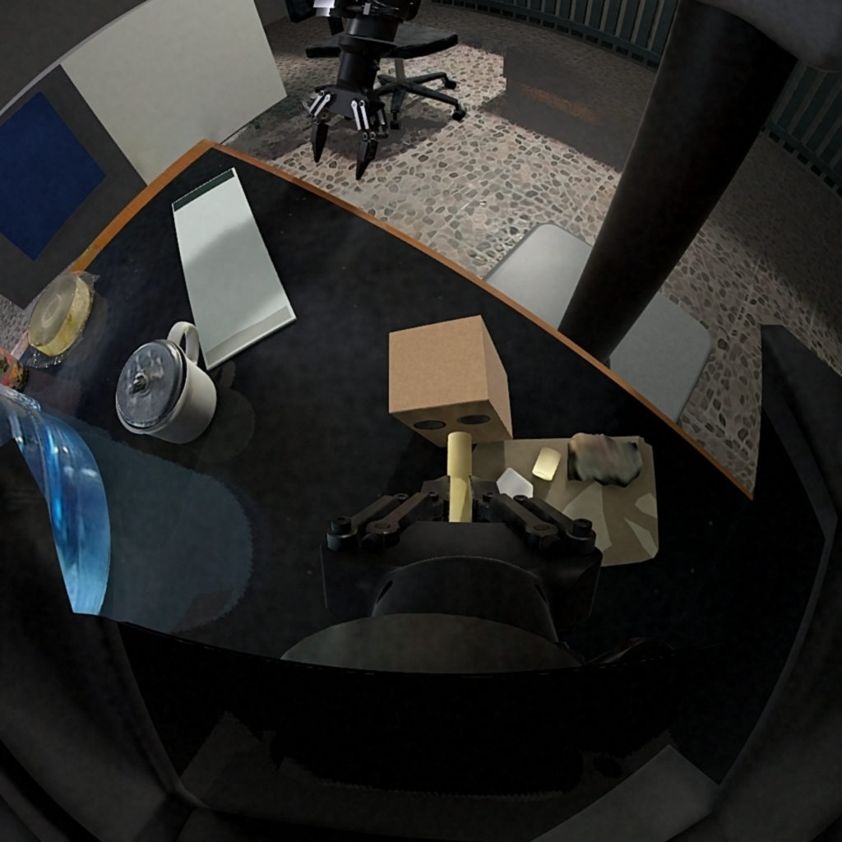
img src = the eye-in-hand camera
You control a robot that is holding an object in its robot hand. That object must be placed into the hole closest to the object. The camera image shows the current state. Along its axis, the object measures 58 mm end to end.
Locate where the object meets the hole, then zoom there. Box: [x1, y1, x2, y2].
[390, 410, 520, 540]
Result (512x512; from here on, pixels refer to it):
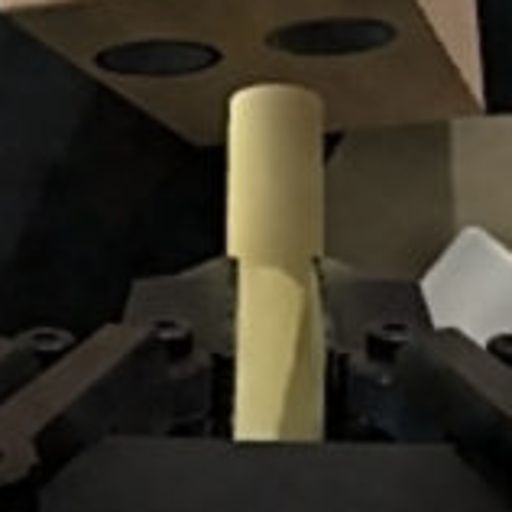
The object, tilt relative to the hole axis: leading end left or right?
Right
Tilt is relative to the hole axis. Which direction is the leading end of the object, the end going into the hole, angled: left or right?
right
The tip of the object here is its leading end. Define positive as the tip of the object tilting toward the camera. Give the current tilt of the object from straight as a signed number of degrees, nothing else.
-7.6
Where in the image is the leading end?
(276, 101)
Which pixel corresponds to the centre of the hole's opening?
(331, 37)
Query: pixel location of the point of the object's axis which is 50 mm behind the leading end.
(272, 427)
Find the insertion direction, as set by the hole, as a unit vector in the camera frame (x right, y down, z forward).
[-0.02, -0.96, 0.29]
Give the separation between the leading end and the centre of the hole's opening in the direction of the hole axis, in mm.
9.6 mm
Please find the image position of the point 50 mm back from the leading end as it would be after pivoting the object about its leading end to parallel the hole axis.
(290, 432)
